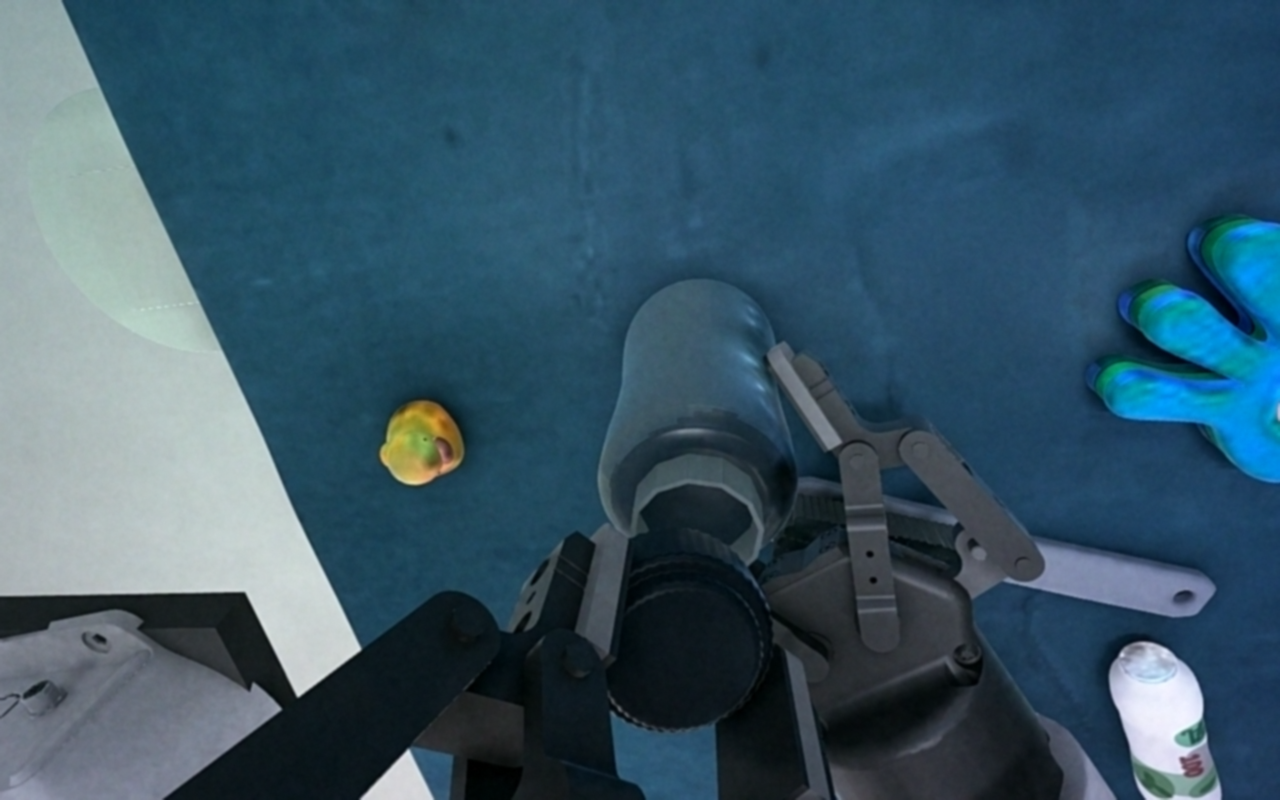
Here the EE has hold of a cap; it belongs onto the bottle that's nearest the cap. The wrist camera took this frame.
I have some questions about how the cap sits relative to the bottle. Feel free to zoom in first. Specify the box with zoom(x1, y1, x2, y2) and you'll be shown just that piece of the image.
zoom(470, 370, 840, 740)
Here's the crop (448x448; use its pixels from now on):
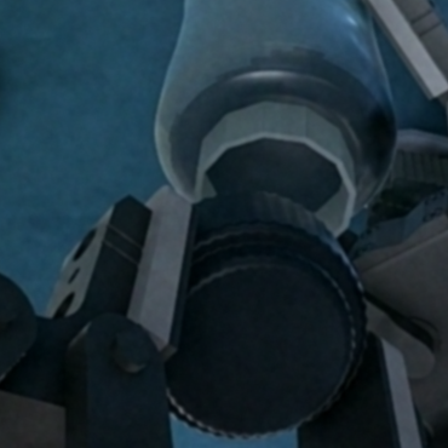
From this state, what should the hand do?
Tilt the cap's tail end 9 degrees to the left and 18 degrees further from the camera, pivoting on its leading end. Shift the cap 5.5 mm to the right. Then push it straight on.
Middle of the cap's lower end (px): x=241, y=292
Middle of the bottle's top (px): x=272, y=199
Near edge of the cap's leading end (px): x=240, y=188
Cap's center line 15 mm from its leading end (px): x=251, y=334
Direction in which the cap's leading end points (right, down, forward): [-0.08, -0.18, 0.98]
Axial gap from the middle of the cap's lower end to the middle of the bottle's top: 28.6 mm
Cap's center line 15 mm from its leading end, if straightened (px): x=236, y=355
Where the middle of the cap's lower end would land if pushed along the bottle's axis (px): x=248, y=196
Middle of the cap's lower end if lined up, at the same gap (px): x=269, y=295
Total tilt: 20 degrees
